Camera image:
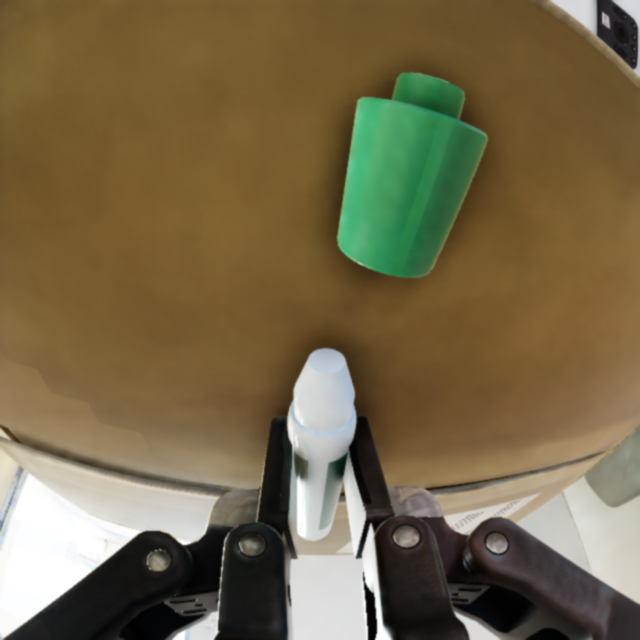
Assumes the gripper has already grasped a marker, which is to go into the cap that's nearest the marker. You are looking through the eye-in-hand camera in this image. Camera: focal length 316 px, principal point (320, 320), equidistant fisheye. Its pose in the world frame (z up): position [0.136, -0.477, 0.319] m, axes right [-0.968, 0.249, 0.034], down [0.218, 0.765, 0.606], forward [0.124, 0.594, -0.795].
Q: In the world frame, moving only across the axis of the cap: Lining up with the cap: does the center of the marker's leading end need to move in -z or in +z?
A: +z
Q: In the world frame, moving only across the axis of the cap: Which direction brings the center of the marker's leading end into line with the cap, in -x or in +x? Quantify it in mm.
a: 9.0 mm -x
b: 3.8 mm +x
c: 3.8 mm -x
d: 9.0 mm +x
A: c
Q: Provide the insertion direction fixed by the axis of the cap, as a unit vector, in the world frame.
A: [-0.42, -0.91, 0.00]
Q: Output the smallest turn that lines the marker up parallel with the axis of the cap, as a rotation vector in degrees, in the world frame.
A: [-2, 1, -8]
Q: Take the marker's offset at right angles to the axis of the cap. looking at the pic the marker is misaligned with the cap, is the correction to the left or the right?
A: to the right
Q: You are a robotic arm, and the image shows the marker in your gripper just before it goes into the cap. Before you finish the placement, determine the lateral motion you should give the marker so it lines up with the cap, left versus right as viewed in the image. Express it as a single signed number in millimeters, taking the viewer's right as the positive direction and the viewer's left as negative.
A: +4.6 mm
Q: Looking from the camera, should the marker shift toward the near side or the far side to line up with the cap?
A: Near side
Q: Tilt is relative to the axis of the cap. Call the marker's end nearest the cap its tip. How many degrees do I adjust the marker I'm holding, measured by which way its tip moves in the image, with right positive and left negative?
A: 8°
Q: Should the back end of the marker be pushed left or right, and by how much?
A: Left, 8°
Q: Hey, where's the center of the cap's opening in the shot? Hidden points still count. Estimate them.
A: (385, 252)
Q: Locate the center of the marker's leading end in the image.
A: (326, 360)
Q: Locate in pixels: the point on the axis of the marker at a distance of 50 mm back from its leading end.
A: (317, 471)
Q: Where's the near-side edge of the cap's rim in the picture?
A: (381, 271)
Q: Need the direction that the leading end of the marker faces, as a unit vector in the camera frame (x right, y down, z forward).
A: [0.05, -0.82, -0.57]
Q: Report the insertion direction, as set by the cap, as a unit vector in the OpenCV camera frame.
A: [0.18, -0.79, -0.59]
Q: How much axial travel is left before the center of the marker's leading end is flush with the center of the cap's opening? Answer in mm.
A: 27.1 mm
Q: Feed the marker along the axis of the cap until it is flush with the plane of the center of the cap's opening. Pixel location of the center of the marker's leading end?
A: (358, 243)
